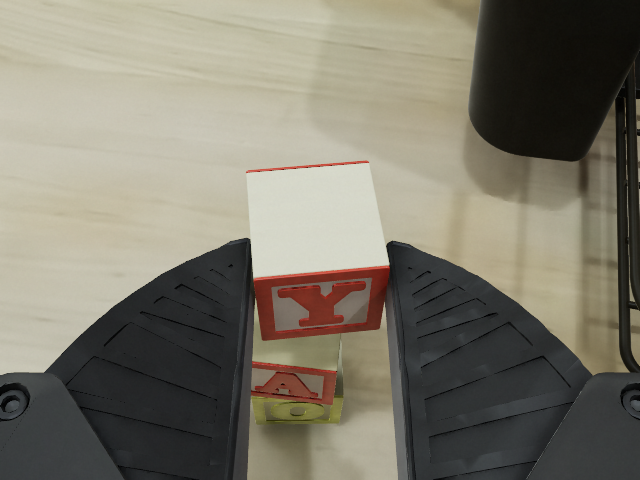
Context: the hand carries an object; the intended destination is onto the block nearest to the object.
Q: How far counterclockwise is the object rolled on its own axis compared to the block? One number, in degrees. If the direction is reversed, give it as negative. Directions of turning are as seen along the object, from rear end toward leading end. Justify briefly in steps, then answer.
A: Across its leading end, its midline runs from [257, 288] to [370, 277]
Matched to the block, that would run from [258, 277] to [371, 288]
So it's rolled about 13° counterclockwise
Answer: 13
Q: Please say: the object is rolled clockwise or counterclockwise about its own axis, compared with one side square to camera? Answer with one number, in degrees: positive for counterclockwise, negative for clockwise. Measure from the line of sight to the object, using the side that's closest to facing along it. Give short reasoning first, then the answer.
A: Across its leading end, its midline runs from [257, 288] to [370, 277]
Square to the camera, that would run from [257, 282] to [371, 283]
So it's rolled about 6° counterclockwise
Answer: 6
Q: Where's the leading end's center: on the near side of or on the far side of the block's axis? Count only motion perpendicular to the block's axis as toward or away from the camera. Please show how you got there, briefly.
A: Leading end at [314, 282], block at [292, 318]
Gap along the axis ≈ 26.0 mm
Pushed straight on, it lands at [312, 323]
Its miss has a component of 5.4 px to the near side
Scale that way ≈ 3.19 px/mm
Offset = 5.4 / 3.19 = 1.7 mm
Answer: Near side
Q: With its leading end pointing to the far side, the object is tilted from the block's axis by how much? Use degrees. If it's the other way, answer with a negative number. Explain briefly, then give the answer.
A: Leading end at [314, 282]
20 mm back along its center line: [314, 239]
If it were straight, that would be at [316, 243]
The difference has a component of 4.6 px to the far side
At about 3.72 px/mm, that's 4.6 / 3.72 = 1.2 mm
Its rear end leans asin(1.2 / 20) = 3° that way, so its leading end points to the near side
Answer: -3
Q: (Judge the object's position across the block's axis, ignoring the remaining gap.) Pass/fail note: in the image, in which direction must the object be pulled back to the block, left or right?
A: Left
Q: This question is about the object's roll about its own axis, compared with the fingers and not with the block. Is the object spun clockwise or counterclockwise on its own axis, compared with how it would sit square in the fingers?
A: Counterclockwise
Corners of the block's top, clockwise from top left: [250, 266], [347, 277], [337, 374], [232, 361]
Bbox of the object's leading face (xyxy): [254, 230, 379, 341]
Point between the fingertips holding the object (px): [320, 237]
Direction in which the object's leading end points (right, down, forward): [-0.01, 0.56, 0.83]
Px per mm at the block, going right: 3.5
